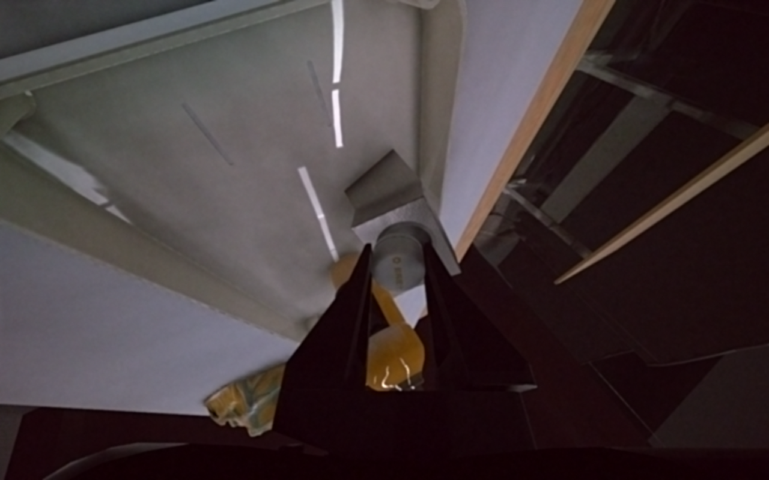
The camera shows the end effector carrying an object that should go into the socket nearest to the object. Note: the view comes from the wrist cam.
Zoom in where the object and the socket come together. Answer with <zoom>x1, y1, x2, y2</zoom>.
<zoom>340, 170, 470, 300</zoom>
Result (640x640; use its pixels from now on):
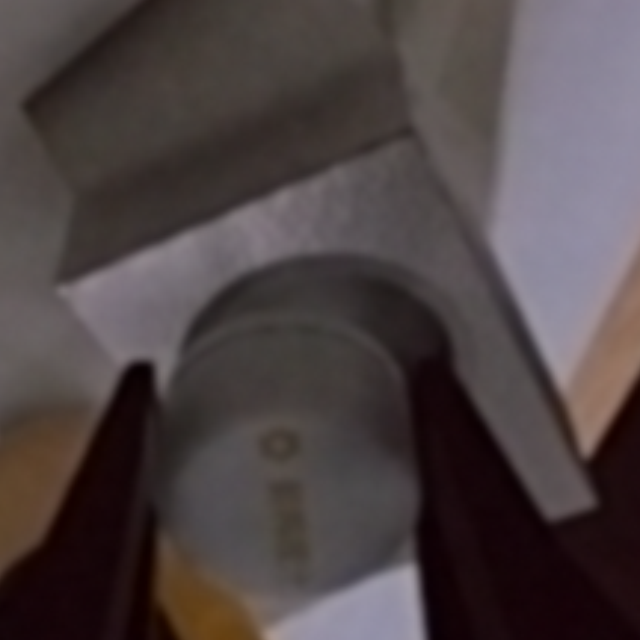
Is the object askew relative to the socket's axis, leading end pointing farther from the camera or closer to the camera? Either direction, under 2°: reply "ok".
Farther
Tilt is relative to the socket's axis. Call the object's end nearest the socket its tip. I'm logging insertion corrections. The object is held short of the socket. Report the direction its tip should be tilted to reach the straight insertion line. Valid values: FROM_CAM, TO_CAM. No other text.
TO_CAM
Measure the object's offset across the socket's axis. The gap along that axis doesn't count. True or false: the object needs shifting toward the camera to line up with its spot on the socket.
False
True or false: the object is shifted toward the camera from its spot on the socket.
True
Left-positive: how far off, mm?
6 mm
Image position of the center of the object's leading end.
(283, 413)
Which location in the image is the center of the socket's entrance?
(326, 376)
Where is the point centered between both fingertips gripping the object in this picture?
(286, 388)
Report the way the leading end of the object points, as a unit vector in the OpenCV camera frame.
[0.01, -0.54, 0.84]
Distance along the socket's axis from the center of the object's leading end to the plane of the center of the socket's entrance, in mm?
16 mm
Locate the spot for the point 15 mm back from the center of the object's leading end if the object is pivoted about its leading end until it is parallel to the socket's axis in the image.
(285, 498)
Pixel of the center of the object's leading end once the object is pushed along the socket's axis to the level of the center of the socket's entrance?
(281, 333)
